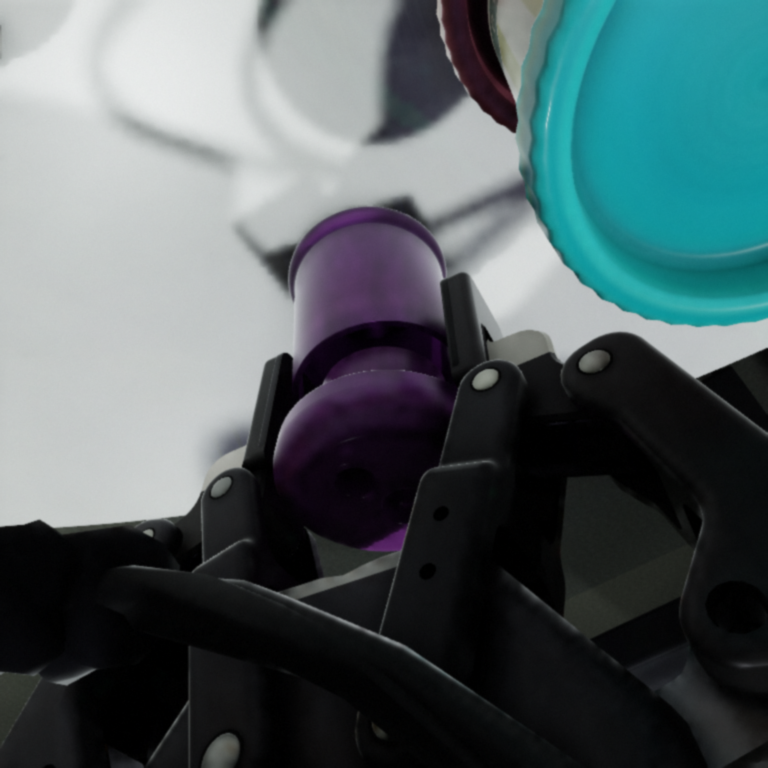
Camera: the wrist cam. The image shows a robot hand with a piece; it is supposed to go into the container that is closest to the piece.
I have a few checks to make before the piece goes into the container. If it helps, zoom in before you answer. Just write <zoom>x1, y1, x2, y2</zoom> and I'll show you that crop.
<zoom>200, 230, 520, 550</zoom>
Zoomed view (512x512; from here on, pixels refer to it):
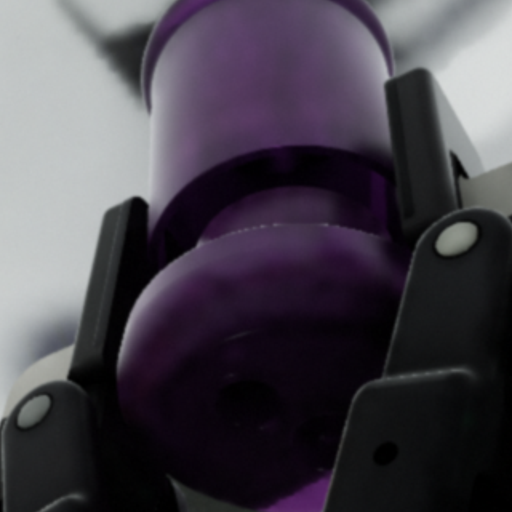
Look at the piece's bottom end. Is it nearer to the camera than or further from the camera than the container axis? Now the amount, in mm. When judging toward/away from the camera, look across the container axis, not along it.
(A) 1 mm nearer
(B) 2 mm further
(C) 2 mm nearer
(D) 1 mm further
C
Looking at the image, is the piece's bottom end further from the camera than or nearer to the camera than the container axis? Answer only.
Nearer
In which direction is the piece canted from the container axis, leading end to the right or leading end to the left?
Right
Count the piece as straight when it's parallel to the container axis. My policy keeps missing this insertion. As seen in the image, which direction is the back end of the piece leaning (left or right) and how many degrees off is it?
Left, 4 degrees
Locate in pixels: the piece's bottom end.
(295, 266)
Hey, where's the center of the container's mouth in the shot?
(292, 264)
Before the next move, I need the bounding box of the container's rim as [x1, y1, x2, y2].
[158, 154, 424, 357]
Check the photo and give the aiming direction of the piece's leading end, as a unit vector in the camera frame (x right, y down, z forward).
[-0.02, -0.65, 0.76]
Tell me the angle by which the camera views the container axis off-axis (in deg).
41
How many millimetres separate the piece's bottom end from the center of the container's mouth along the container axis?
3 mm
